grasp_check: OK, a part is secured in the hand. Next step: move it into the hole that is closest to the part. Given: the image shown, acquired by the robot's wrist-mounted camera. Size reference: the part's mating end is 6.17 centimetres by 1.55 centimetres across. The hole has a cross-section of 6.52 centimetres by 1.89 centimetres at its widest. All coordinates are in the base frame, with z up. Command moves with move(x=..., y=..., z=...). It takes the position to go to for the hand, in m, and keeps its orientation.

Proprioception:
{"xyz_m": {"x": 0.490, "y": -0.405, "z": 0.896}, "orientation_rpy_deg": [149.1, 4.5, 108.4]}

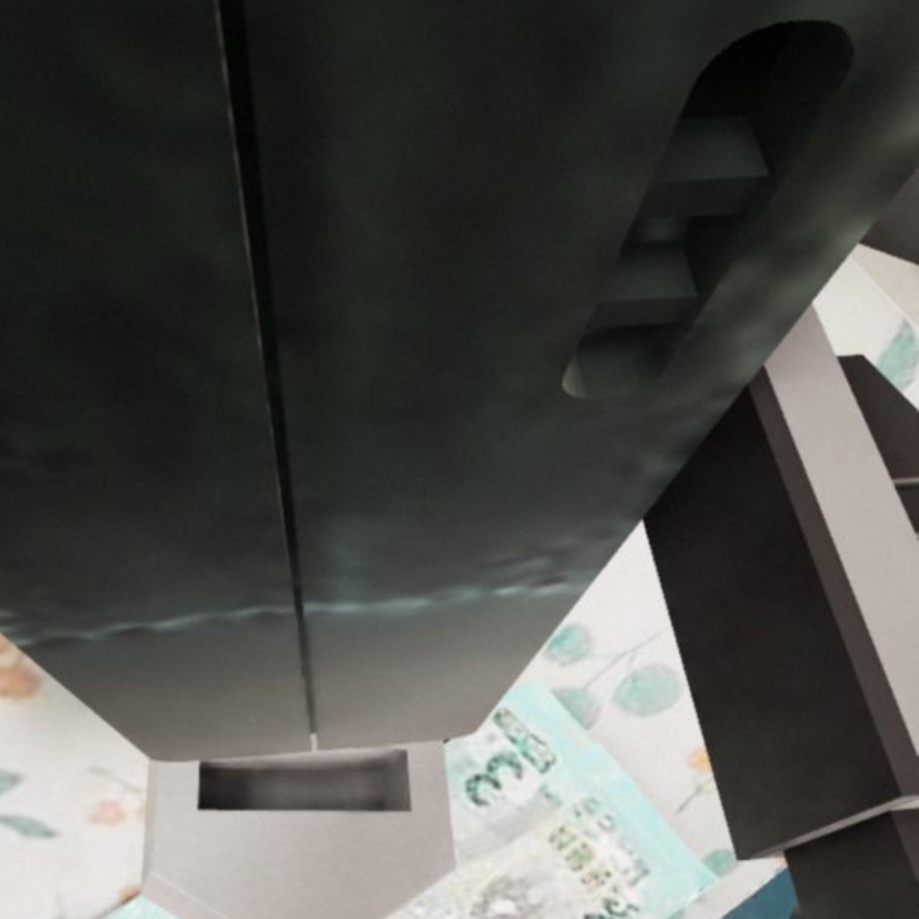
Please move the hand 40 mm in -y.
move(x=0.490, y=-0.445, z=0.896)
